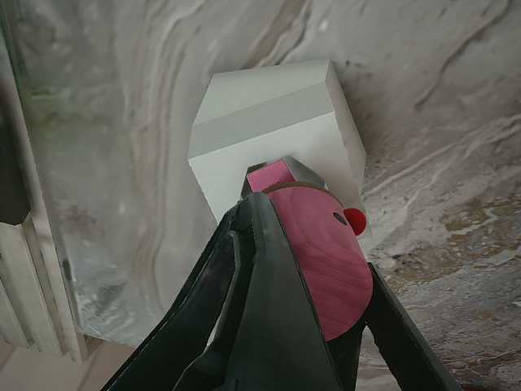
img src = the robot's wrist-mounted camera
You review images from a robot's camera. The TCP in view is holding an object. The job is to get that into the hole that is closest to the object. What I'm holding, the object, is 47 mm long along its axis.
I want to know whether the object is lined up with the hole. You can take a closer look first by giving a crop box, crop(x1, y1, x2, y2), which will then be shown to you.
crop(200, 70, 410, 280)
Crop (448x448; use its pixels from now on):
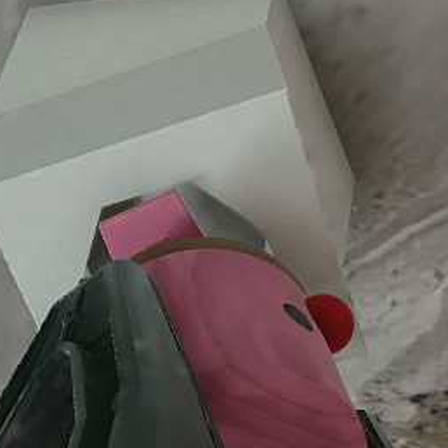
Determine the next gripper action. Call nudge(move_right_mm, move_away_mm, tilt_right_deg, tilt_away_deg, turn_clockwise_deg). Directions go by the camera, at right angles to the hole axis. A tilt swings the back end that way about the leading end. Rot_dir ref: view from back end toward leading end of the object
nudge(0.3, 3.1, -4, 1, 0)
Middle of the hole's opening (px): [179, 282]
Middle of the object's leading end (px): [177, 278]
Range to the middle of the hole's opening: 18.6 cm
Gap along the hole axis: 3.7 mm
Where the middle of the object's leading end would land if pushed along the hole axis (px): [175, 265]
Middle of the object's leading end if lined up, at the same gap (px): [181, 295]
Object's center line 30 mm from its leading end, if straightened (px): [193, 409]
